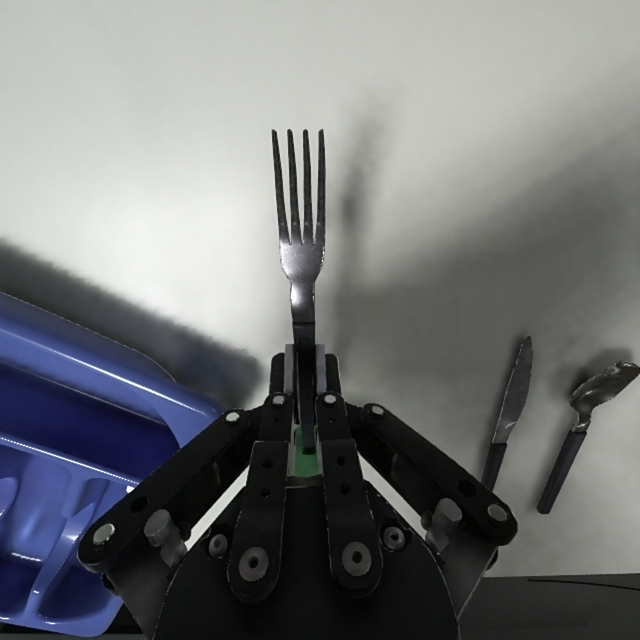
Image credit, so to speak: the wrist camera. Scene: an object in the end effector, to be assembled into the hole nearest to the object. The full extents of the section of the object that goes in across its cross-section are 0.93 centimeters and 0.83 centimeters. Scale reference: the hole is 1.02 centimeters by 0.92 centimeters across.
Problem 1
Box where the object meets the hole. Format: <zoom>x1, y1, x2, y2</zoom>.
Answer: <zoom>240, 370, 340, 470</zoom>
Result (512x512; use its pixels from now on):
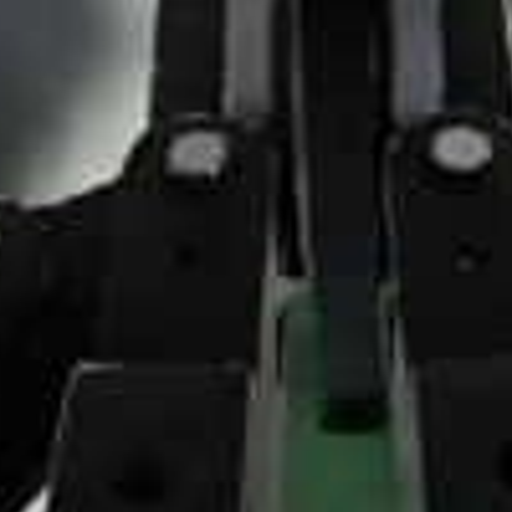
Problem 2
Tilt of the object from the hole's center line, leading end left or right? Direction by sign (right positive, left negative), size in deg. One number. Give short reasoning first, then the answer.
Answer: Leading end at (351, 379)
50 mm back along its center line: (342, 152)
If it were straight, that would be at (339, 95)
The difference has a component of 1.2 px right
At about 7.87 px/mm, that's 1.2 / 7.87 = 0.2 mm
Its rear end leans asin(0.2 / 50) = 0° that way
Answer: 0
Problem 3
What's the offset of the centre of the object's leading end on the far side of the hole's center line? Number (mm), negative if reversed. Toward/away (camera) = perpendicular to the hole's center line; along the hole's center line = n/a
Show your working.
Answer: Leading end at (351, 379), hole at (351, 408)
Gap along the axis ≈ 1.9 mm
Pushed straight in, it lands at (351, 388)
Its miss has a component of 19.2 px farther from the camera
Scale that way ≈ 5.59 px/mm
Offset = 19.2 / 5.59 = 3.4 mm
Answer: 3.4
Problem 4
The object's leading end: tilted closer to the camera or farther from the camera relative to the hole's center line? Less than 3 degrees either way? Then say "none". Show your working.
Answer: If it were straight, the object would be seen about 43° from end-on
It's seen about 32° from end-on
Its rear end leans 43 - 32 = 11° closer to the camera, so its leading end points farther from the camera
Answer: Farther
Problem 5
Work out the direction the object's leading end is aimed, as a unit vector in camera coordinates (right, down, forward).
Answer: [0.00, 0.81, 0.59]
